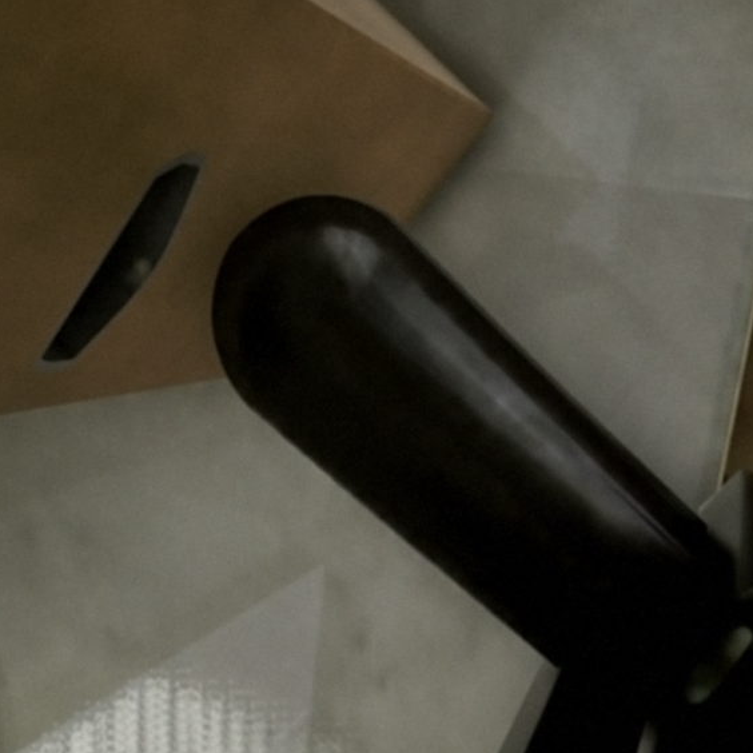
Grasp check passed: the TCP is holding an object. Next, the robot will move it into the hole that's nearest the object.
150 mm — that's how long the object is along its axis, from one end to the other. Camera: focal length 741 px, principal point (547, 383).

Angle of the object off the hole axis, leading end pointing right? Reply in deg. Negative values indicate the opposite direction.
-7
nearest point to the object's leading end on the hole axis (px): (163, 307)
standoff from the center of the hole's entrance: 5.6 mm
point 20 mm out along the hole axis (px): (257, 412)
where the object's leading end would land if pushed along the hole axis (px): (200, 206)
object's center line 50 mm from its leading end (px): (618, 565)
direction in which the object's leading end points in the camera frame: [-0.77, -0.64, -0.01]
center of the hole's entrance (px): (127, 268)
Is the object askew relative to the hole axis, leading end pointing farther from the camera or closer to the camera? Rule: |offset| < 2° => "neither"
closer
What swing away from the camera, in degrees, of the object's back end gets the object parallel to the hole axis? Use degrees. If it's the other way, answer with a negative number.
-6
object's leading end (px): (236, 245)
